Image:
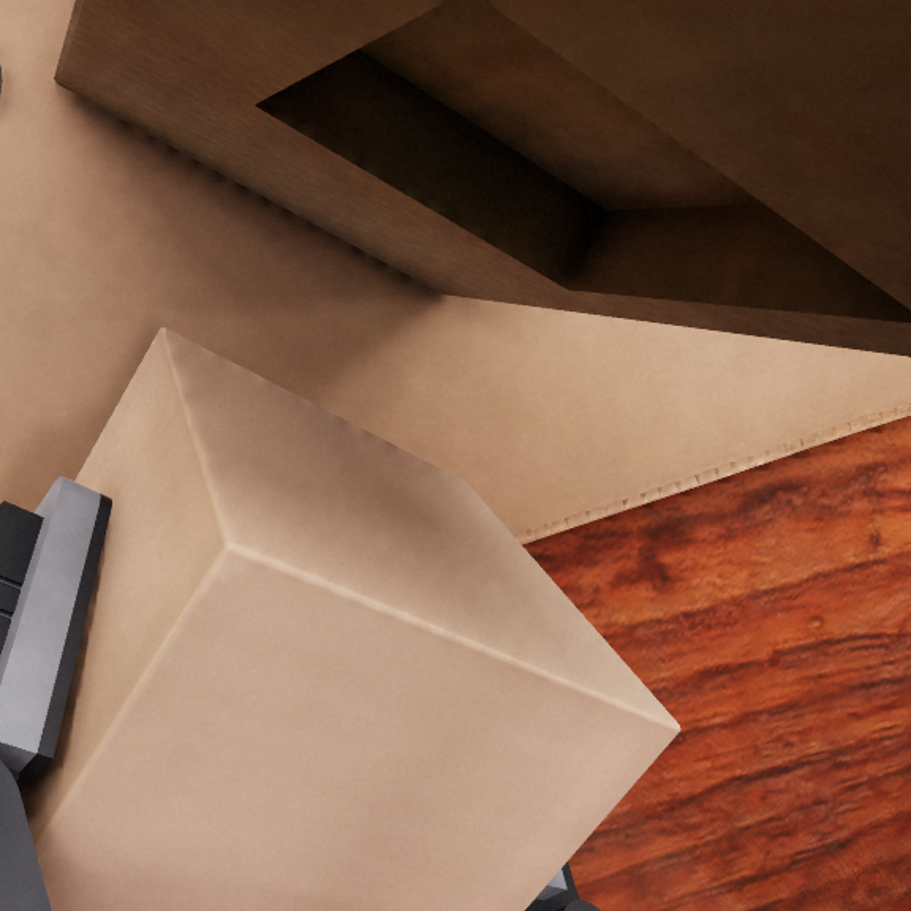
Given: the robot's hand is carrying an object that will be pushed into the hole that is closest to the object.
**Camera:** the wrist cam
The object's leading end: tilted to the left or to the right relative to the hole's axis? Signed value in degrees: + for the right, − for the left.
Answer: 9
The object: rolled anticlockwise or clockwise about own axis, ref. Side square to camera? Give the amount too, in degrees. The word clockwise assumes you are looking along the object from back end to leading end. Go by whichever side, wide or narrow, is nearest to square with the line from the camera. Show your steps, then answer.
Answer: Across its leading end, its midline runs from [185, 403] to [552, 578]
Square to the camera, that would run from [201, 373] to [588, 636]
So it's rolled about 32° clockwise
=> clockwise, 32 degrees
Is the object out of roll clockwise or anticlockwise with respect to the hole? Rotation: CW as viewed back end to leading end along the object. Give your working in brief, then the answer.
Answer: Across its leading end, its midline runs from [185, 403] to [552, 578]
Matched to the hole, that would run from [184, 401] to [555, 581]
So it's rolled about 2° clockwise
=> clockwise
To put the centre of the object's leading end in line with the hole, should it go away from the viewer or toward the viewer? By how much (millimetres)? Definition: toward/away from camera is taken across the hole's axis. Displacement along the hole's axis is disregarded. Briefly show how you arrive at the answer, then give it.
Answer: Leading end at [389, 500], hole at [537, 197]
Gap along the axis ≈ 40.7 mm
Pushed straight in, it lands at [531, 201]
Its miss has a component of 6.3 px away from the viewer
Scale that way ≈ 2.42 px/mm
Offset = 6.3 / 2.42 = 2.6 mm
=> toward, 2.6 mm
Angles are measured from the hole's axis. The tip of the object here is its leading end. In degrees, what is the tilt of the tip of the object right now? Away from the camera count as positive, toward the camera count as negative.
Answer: -9°
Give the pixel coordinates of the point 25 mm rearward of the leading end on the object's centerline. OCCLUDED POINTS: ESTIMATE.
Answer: [287, 650]
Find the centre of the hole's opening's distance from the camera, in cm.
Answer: 11.1 cm
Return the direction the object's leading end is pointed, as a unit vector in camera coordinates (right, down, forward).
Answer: [0.52, -0.81, -0.26]
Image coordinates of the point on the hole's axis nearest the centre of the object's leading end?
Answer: [391, 503]
